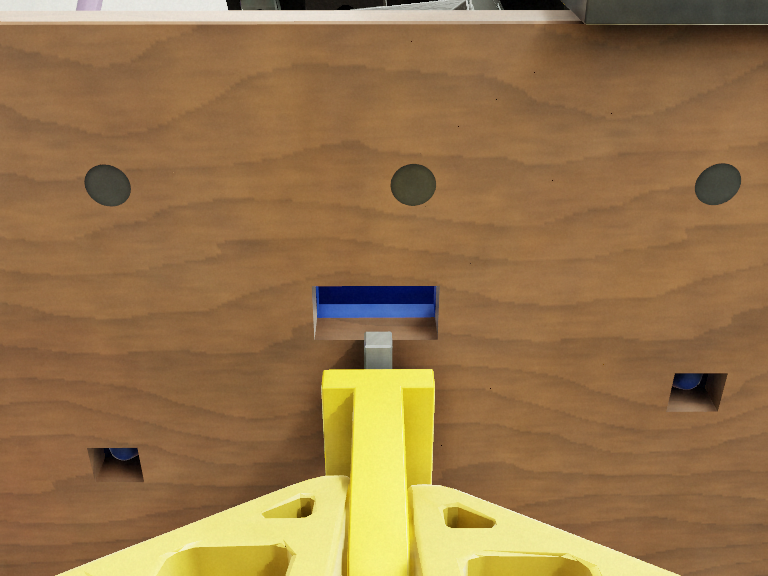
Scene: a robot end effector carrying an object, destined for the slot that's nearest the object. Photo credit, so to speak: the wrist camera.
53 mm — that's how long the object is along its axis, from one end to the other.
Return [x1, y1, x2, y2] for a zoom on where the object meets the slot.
[190, 166, 600, 576]
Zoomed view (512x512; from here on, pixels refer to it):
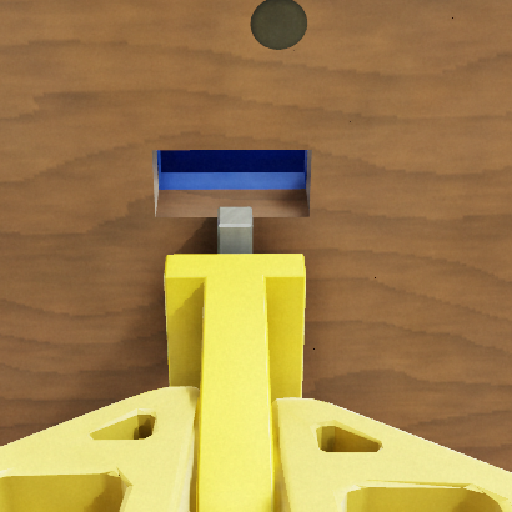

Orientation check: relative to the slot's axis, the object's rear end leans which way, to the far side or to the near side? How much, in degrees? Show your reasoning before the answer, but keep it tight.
Leading end at (235, 261)
30 mm back along its center line: (236, 449)
If it were straight, that would be at (235, 452)
The difference has a component of 3.0 px to the near side
At about 7.47 px/mm, that's 3.0 / 7.47 = 0.4 mm
Its rear end leans asin(0.4 / 30) = 1° that way, so its leading end points to the far side
So: near side, 1°

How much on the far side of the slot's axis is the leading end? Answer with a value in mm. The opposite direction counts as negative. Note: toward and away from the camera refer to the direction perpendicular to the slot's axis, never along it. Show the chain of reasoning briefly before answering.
Leading end at (235, 261), slot at (232, 183)
Gap along the axis ≈ 0.7 mm
Pushed straight in, it lands at (235, 258)
Its miss has a component of 74.2 px to the far side
Scale that way ≈ 7.0 px/mm
Offset = 74.2 / 7.0 = 10.6 mm
So: 10.6

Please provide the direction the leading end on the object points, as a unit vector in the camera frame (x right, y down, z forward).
[-0.01, -0.50, 0.86]

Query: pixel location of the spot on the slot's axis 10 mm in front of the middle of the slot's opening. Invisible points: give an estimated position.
(231, 234)
